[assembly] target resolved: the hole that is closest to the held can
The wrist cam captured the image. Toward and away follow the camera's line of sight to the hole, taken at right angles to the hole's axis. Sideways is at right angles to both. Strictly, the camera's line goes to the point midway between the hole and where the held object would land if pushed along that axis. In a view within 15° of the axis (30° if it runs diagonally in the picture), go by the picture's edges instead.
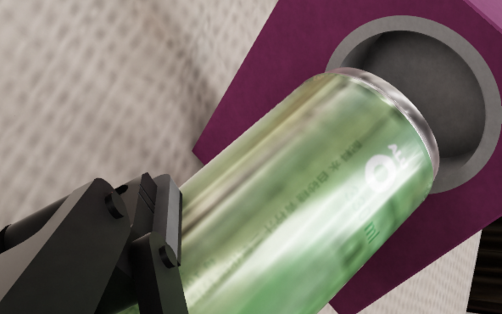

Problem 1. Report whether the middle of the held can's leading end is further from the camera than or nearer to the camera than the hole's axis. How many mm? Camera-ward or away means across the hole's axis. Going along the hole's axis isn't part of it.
Further, 0.1 mm

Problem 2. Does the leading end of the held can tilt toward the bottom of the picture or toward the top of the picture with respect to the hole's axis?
Up

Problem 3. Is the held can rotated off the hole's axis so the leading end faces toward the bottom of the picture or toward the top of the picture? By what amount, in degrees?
Up, 6°

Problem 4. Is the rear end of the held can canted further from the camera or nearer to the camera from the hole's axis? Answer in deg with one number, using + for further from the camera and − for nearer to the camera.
23

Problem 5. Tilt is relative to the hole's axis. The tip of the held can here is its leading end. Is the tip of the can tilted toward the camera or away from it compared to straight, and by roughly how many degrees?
Toward the camera, 23°

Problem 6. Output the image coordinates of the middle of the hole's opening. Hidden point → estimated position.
[402, 110]

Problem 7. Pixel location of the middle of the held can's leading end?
[374, 128]

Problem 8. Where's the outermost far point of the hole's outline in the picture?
[350, 148]

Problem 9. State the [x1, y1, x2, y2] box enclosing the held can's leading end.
[317, 65, 441, 186]

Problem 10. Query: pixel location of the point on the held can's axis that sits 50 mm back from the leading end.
[273, 225]

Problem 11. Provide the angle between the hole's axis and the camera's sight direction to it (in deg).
31°

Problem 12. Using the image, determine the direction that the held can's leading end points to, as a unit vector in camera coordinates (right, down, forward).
[0.72, -0.62, 0.32]

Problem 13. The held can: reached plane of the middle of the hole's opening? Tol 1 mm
No

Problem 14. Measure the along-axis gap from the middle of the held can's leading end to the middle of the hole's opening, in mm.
20.7 mm

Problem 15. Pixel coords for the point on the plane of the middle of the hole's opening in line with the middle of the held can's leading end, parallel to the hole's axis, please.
[401, 109]
